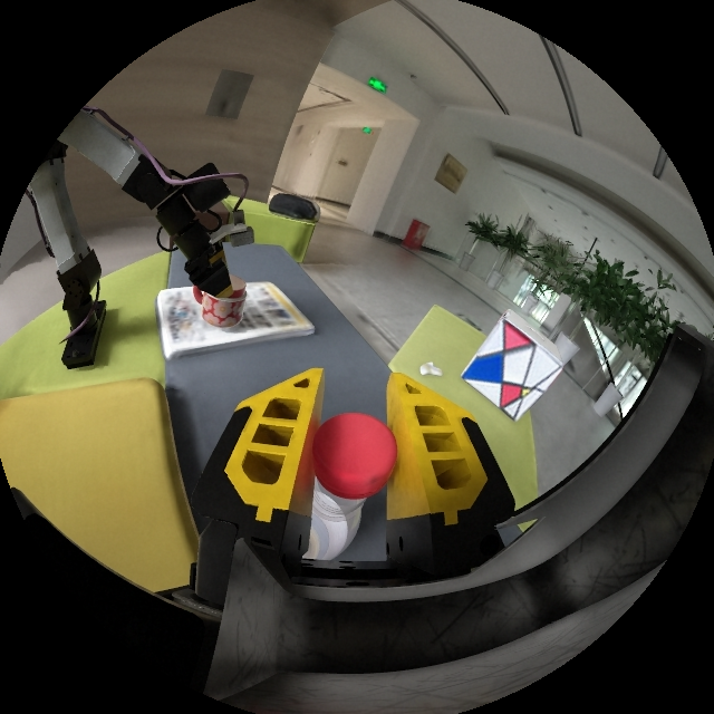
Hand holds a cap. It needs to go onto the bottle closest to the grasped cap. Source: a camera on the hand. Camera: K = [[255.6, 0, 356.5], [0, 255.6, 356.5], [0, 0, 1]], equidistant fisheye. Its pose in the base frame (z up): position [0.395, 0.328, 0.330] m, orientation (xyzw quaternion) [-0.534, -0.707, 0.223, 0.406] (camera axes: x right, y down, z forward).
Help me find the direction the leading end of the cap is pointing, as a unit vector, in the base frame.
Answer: [-0.01, 0.26, -0.97]
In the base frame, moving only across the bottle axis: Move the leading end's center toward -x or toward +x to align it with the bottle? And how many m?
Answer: -x, 0.0025 m
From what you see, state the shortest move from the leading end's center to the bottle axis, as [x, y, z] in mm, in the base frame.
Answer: [-2.5, 2.5, 0.0]
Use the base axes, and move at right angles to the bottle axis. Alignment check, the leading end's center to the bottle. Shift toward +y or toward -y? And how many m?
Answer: +y, 0.0025 m
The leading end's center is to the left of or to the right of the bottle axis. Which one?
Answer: left
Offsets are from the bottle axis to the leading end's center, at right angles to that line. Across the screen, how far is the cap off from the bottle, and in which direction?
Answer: 2.7 mm to the left
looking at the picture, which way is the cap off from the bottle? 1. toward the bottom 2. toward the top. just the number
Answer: 1
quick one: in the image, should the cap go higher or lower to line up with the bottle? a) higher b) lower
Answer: a
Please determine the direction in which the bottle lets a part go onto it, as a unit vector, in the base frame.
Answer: [0.00, 0.00, -1.00]
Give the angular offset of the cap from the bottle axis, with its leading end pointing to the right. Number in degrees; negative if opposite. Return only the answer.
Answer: 15
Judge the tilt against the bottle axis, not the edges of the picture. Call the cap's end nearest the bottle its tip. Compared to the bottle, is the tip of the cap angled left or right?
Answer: Right.
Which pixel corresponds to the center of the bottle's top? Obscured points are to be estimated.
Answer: (342, 482)
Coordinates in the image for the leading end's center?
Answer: (352, 465)
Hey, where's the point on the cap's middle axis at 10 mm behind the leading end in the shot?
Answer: (354, 452)
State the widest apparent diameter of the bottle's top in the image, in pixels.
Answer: 58 px
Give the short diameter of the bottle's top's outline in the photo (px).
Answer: 50 px
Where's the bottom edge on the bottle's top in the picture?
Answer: (341, 509)
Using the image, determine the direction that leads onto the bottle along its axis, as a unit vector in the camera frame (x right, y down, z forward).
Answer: [-0.34, 0.75, 0.57]
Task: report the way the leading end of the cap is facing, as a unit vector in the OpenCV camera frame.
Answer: [-0.08, 0.80, 0.59]
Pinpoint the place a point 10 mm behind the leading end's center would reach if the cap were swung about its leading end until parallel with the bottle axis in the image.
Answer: (361, 453)
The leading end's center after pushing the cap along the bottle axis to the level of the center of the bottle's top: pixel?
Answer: (337, 485)
